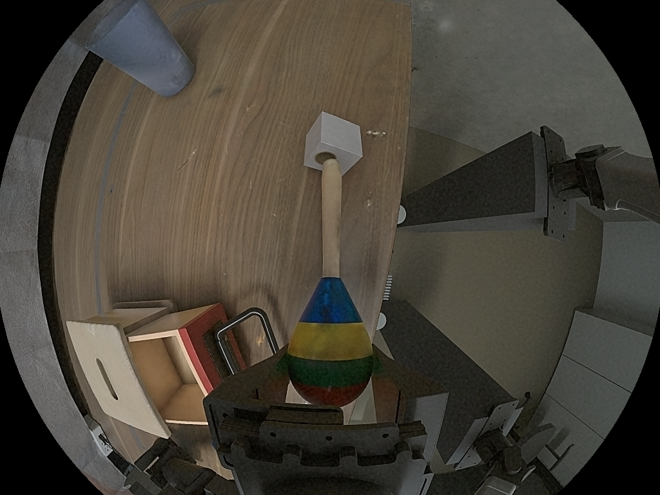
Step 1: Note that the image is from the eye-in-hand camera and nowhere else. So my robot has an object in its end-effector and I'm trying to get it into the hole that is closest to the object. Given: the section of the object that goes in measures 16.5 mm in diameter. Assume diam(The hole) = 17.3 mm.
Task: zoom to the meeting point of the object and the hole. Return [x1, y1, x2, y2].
[280, 130, 390, 240]
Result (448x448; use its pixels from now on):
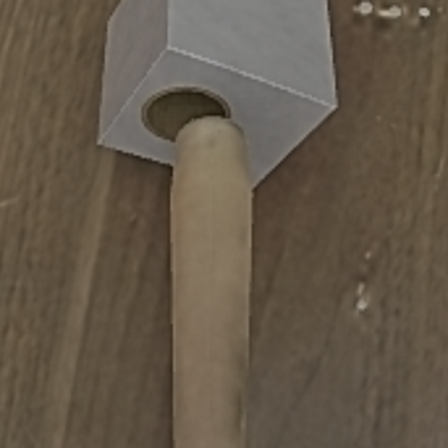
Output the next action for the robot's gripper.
Move the object 5.7 mm left and 3.6 mm away from the camera. Then slide it straight in.
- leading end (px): [212, 131]
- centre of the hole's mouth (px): [186, 115]
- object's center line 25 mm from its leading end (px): [211, 230]
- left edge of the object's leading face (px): [179, 131]
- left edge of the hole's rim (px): [146, 115]
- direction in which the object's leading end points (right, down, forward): [0.01, -0.96, 0.28]
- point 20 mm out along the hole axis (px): [184, 189]
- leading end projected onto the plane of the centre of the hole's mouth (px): [212, 105]
